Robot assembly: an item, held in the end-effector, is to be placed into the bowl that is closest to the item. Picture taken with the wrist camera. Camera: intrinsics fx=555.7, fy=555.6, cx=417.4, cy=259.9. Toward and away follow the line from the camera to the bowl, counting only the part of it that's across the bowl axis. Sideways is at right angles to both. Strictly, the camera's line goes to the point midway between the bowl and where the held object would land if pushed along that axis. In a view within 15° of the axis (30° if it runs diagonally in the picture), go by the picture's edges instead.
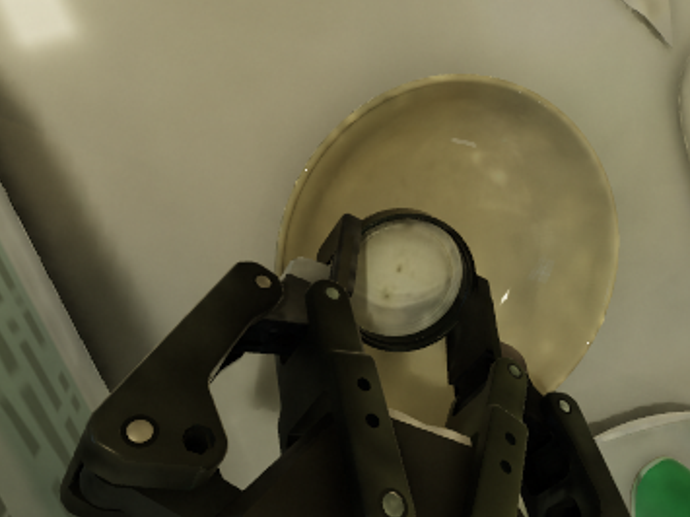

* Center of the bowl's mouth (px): [465, 268]
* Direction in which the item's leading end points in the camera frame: [-0.24, -0.26, 0.94]
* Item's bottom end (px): [398, 274]
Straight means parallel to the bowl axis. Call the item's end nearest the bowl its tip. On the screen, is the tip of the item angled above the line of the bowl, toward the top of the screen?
Yes
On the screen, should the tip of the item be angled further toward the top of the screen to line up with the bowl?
No
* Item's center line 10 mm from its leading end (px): [404, 282]
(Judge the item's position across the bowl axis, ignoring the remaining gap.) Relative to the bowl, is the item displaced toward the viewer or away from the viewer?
Toward the viewer
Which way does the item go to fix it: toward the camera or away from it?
Away from the camera, 25.0 mm.
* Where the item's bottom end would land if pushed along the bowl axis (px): [394, 271]
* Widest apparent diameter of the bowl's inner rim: 361 px
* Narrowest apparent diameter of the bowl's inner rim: 323 px
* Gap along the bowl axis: 0.50 cm
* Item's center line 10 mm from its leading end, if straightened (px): [407, 280]
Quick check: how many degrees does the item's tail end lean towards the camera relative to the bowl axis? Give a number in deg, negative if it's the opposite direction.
3
